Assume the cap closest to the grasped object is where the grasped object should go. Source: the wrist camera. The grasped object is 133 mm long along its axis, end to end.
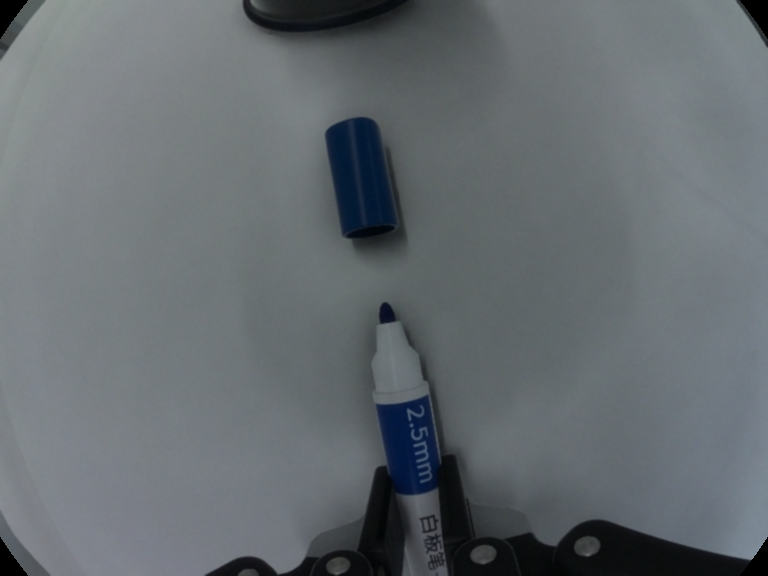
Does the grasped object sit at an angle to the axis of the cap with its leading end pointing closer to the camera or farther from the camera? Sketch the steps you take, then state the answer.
Leading end at (384, 302)
50 mm back along its center line: (415, 469)
If it were straight, that would be at (413, 460)
The difference has a component of 10.7 px closer to the camera
At about 1.66 px/mm, that's 10.7 / 1.66 = 6.4 mm
Its back end leans asin(6.4 / 50) = 7° that way, so its leading end points farther from the camera
=> farther

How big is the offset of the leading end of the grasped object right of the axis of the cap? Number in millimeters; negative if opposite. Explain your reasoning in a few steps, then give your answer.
Leading end at (384, 302), cap at (370, 232)
Gap along the axis ≈ 19.8 mm
Pushed straight in, it lands at (371, 233)
Its miss has a component of 1.0 px right
Scale that way ≈ 3.57 px/mm
Offset = 1.0 / 3.57 = 0.3 mm
=> 0.3

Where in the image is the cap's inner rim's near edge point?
(369, 226)

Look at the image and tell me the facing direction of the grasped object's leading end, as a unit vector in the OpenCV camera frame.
[-0.18, -0.97, 0.15]

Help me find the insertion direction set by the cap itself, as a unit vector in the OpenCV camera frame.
[-0.18, -0.98, 0.02]

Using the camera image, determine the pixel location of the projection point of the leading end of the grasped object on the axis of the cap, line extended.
(383, 302)
